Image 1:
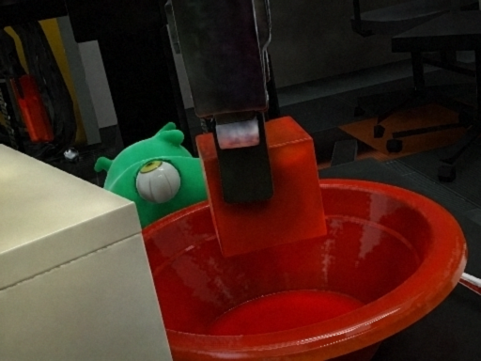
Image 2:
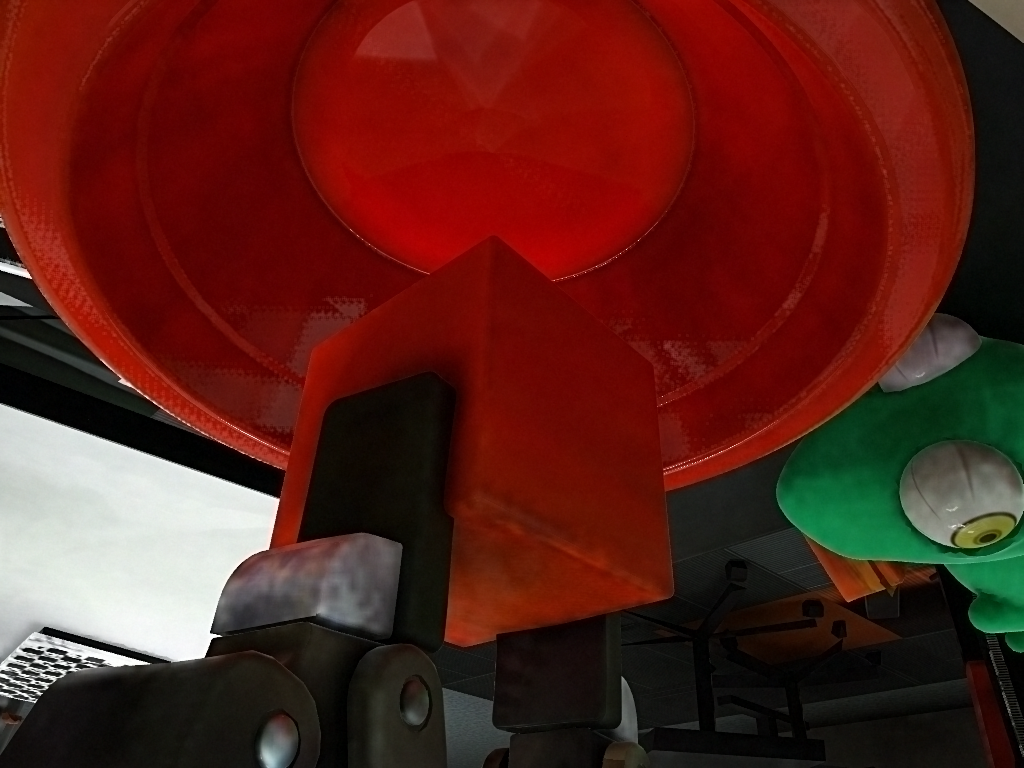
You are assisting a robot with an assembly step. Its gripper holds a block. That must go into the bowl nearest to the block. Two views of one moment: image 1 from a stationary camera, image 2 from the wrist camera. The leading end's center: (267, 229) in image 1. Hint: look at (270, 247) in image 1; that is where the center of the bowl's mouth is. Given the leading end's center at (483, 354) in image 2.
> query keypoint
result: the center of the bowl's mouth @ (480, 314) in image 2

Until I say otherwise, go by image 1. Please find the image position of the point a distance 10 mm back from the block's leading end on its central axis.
(263, 209)
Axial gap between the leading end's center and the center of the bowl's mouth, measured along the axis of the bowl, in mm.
8.4 mm
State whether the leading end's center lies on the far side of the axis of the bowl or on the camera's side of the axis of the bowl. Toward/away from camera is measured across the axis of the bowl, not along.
Far side
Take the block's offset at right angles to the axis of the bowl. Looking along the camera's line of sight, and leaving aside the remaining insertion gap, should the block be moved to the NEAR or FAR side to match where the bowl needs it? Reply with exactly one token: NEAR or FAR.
NEAR
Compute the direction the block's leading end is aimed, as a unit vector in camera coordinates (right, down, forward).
[0.18, 0.93, 0.31]
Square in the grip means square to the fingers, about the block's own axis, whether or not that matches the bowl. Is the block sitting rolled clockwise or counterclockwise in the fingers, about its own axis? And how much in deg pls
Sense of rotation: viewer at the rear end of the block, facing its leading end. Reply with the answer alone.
Counterclockwise, 11 degrees
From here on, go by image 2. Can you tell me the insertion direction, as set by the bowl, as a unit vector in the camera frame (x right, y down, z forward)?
[0.04, -0.82, 0.57]
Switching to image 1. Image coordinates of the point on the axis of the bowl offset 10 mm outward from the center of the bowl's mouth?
(266, 228)
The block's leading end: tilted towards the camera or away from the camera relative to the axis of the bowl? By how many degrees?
Towards, 1 degree
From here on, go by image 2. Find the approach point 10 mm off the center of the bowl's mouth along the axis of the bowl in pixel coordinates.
(477, 355)
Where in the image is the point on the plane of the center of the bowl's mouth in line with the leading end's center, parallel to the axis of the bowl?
(486, 320)
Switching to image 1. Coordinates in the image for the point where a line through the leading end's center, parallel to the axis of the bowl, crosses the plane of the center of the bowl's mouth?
(270, 245)
